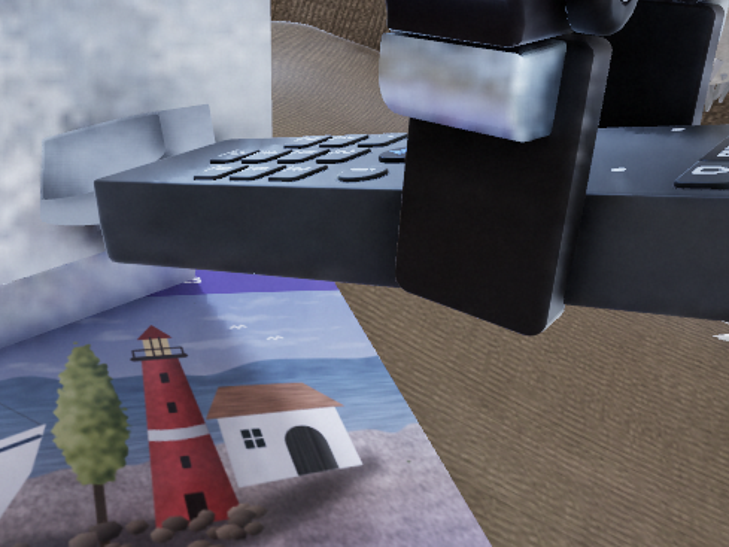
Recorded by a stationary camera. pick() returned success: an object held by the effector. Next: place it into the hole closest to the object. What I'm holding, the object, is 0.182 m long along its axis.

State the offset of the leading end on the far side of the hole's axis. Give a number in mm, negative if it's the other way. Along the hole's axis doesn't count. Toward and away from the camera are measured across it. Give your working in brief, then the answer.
Leading end at [170, 203], hole at [135, 166]
Gap along the axis ≈ 3.6 mm
Pushed straight in, it lands at [161, 199]
Its miss has a component of 36.5 px farther from the camera
Scale that way ≈ 3.42 px/mm
Offset = 36.5 / 3.42 = 10.7 mm
Final answer: 10.7
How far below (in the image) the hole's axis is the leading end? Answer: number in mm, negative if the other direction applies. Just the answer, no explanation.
4.8
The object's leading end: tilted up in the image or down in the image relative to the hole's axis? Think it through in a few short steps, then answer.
Leading end at [170, 203]
50 mm back along its center line: [340, 209]
If it were straight, that would be at [324, 267]
The difference has a component of 59.7 px up in the image
At about 5.23 px/mm, that's 59.7 / 5.23 = 11.4 mm
Its tail end leans asin(11.4 / 50) = 13° that way, so its leading end points down in the image
Final answer: Down
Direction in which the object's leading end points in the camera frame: [-0.72, -0.01, 0.69]
